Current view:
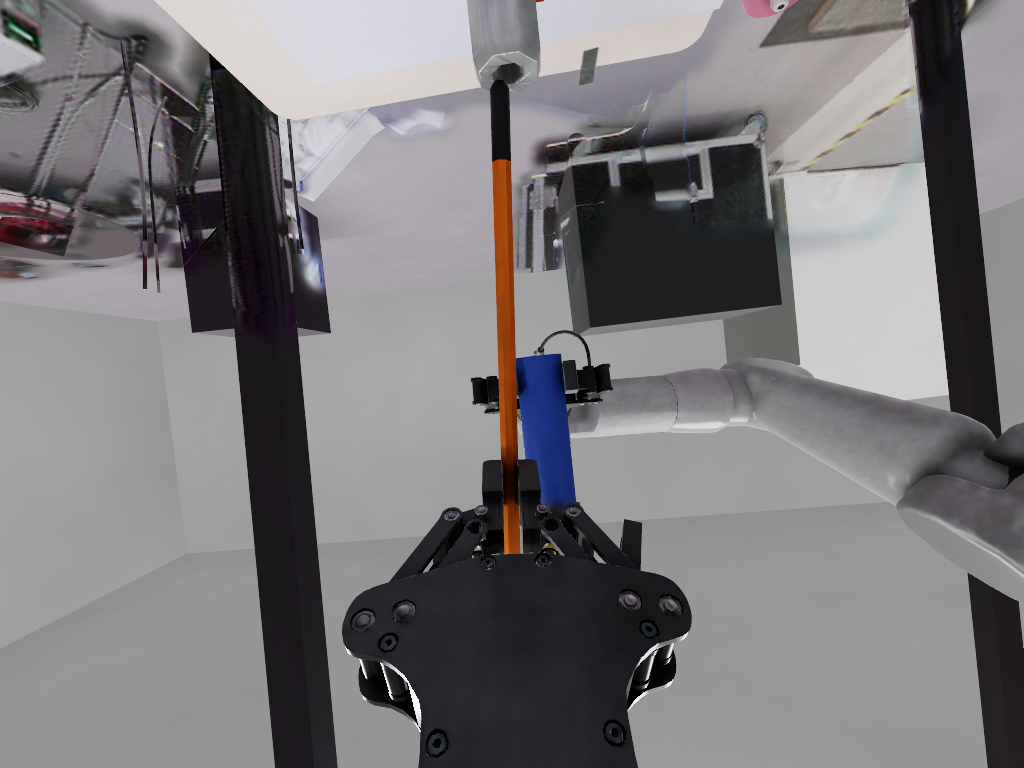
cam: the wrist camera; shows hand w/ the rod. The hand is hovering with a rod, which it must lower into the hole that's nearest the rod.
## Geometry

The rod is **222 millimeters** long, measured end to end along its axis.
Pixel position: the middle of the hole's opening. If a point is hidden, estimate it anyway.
(508, 75)
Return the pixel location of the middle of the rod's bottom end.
(499, 82)
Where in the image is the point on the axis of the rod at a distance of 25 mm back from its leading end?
(501, 155)
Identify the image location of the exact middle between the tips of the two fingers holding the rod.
(509, 475)
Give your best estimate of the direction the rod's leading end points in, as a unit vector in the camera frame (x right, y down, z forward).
[-0.02, -0.99, -0.14]
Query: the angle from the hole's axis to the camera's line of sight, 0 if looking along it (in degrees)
55
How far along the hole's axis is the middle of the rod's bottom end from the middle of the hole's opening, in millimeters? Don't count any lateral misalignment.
2 mm
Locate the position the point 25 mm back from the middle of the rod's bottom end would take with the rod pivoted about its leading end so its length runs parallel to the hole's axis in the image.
(506, 151)
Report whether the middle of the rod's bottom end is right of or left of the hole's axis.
Left
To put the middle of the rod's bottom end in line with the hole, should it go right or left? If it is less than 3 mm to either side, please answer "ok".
Right
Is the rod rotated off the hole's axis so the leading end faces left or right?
Right
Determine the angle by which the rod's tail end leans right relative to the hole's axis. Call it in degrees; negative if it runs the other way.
-5
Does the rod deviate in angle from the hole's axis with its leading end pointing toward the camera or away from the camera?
Toward
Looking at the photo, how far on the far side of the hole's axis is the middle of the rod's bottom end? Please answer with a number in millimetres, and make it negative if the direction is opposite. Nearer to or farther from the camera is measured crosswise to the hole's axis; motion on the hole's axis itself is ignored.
-1
